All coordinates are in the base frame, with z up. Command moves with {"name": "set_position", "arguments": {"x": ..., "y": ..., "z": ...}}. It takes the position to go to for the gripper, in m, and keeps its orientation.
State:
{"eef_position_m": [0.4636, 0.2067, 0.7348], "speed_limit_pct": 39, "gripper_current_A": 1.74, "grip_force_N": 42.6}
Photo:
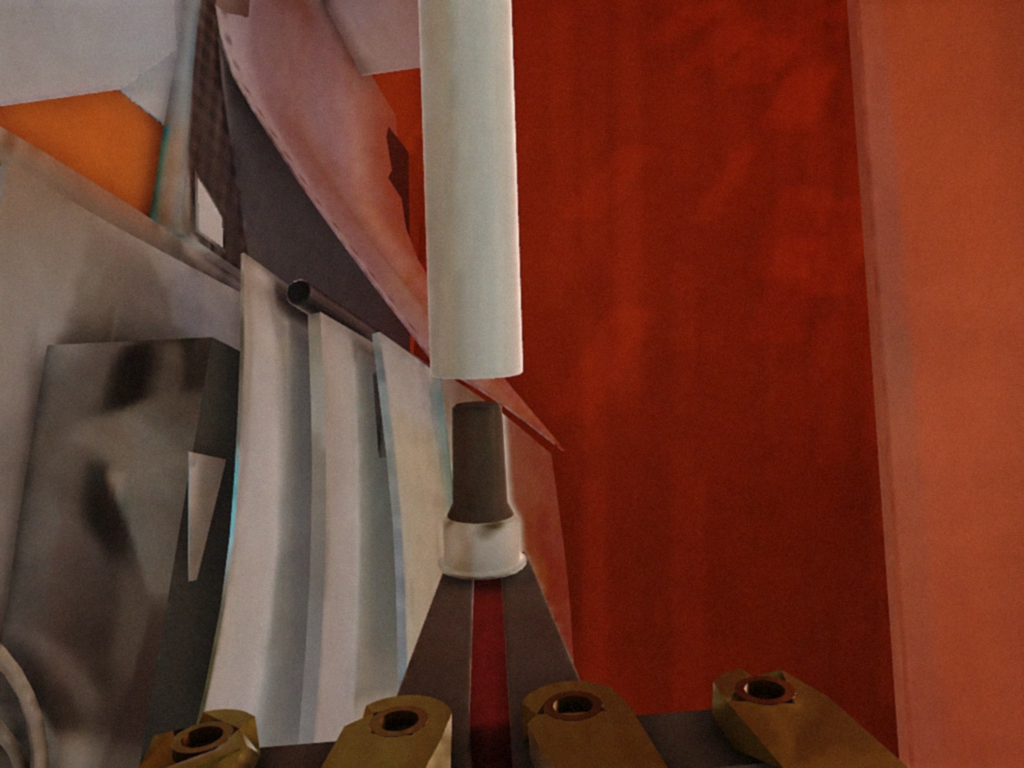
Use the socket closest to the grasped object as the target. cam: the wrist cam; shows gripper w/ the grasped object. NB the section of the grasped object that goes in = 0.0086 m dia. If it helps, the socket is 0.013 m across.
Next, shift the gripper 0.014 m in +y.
{"name": "set_position", "arguments": {"x": 0.4636, "y": 0.2207, "z": 0.7348}}
